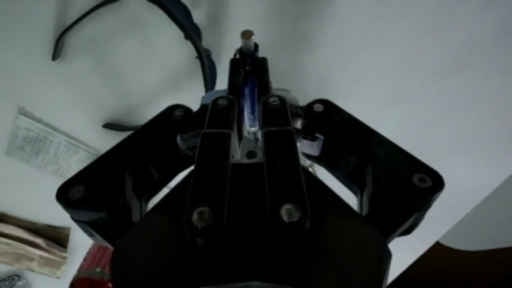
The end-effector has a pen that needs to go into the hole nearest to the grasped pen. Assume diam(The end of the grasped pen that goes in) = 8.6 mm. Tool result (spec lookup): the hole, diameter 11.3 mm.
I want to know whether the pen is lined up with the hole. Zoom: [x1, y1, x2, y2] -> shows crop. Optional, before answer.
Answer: [190, 100, 290, 200]
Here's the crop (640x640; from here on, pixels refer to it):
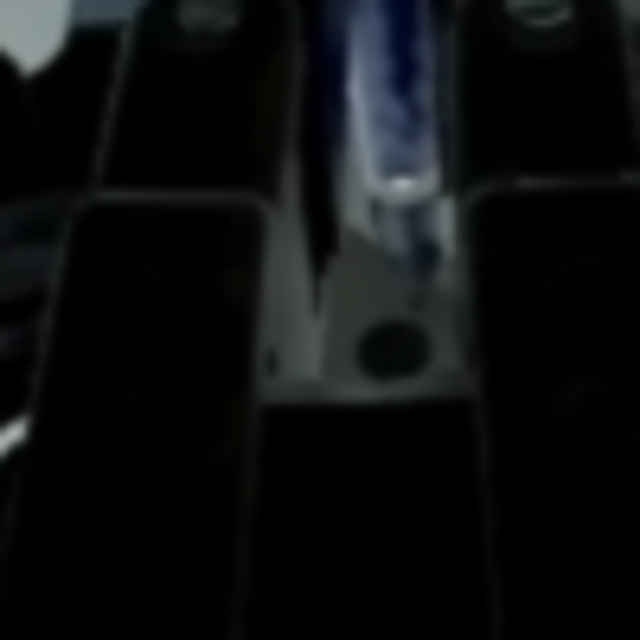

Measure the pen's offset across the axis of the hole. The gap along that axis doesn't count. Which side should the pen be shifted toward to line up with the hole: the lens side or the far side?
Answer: the lens side

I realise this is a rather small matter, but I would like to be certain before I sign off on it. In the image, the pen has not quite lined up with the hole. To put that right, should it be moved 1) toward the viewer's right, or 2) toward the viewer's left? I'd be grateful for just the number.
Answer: 2

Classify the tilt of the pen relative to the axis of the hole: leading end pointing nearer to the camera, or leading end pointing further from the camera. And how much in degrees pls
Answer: 16.3° further

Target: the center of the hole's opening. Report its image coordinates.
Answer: [394, 351]

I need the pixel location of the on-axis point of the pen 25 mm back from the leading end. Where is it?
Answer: [412, 238]

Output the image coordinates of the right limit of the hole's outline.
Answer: [432, 344]

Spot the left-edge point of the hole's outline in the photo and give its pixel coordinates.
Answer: [355, 357]

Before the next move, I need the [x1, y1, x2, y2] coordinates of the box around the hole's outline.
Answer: [355, 320, 432, 382]

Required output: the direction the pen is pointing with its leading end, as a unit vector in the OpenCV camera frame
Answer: [0.03, 0.38, 0.92]

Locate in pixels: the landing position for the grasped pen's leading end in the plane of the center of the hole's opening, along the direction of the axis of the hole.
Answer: [420, 322]
